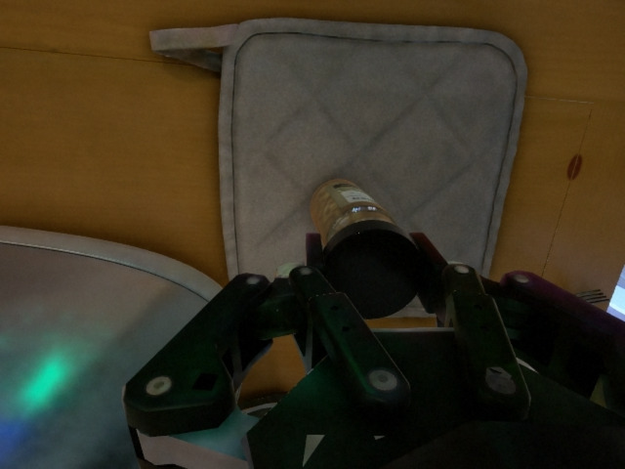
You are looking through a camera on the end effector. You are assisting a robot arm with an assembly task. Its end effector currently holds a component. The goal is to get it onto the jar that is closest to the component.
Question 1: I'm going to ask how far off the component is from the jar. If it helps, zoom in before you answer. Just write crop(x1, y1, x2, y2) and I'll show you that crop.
crop(300, 140, 470, 310)
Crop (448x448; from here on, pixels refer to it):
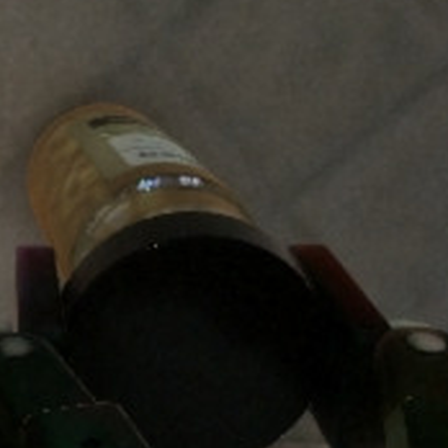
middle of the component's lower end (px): [181, 330]
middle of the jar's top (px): [185, 295]
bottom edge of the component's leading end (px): [174, 439]
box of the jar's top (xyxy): [91, 204, 277, 381]
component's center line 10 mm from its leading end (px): [192, 360]
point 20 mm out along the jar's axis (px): [219, 341]
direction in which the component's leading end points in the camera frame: [-0.02, -0.39, 0.92]
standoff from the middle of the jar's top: 17 mm
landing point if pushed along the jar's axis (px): [155, 291]
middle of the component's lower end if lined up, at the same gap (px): [214, 334]
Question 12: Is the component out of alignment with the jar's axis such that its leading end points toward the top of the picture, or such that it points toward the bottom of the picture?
up
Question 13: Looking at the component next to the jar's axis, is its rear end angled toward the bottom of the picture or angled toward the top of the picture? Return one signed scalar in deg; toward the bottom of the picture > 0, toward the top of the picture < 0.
3
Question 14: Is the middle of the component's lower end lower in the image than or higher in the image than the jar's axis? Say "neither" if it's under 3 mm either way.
neither
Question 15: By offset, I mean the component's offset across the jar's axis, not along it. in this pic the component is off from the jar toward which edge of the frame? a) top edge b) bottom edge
a
